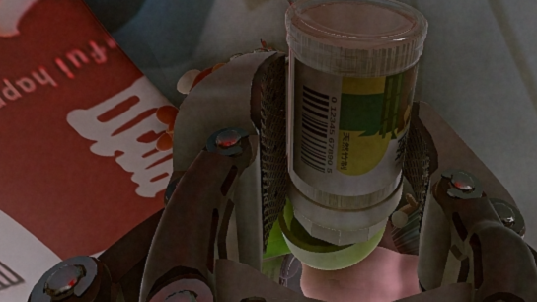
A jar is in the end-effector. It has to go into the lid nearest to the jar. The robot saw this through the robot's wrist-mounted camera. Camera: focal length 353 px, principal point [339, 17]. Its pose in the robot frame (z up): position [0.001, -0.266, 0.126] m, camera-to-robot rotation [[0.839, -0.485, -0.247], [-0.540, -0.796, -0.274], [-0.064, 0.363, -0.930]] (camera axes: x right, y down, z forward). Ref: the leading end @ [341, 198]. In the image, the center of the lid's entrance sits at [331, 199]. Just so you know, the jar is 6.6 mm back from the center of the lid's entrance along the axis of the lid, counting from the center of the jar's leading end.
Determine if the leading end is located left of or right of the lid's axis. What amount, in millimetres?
3.9 mm right
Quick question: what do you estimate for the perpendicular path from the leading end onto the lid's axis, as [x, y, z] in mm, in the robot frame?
[-5.2, 2.1, -5.8]
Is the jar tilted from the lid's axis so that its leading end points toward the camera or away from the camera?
Away
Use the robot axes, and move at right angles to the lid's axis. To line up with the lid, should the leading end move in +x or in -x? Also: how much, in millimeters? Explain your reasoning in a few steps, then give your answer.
Move right ≈ -3.9 mm, along [0.89, -0.37, -0.27]
Move away from the camera ≈ 7.1 mm, along [-0.25, 0.10, -0.96]
x: -3.9 × 0.89 + 7.1 × -0.25 = -5.2 mm
Final answer: 5.2 mm -x
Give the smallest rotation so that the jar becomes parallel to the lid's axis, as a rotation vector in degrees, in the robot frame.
[1, 0, 14]
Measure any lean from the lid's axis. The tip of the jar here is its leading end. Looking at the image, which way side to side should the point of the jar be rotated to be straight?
Right
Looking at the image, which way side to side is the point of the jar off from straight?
Left
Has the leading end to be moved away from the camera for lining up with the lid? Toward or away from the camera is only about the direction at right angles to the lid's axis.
Yes
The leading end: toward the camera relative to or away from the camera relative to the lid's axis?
Toward
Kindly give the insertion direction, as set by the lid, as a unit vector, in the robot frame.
[-0.38, -0.92, 0.00]
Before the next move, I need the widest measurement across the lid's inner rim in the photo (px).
99
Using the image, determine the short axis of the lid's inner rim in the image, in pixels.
78
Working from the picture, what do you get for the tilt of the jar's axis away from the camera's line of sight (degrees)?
42
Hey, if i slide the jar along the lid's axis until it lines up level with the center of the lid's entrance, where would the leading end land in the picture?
[344, 211]
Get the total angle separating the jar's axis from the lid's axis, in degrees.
14
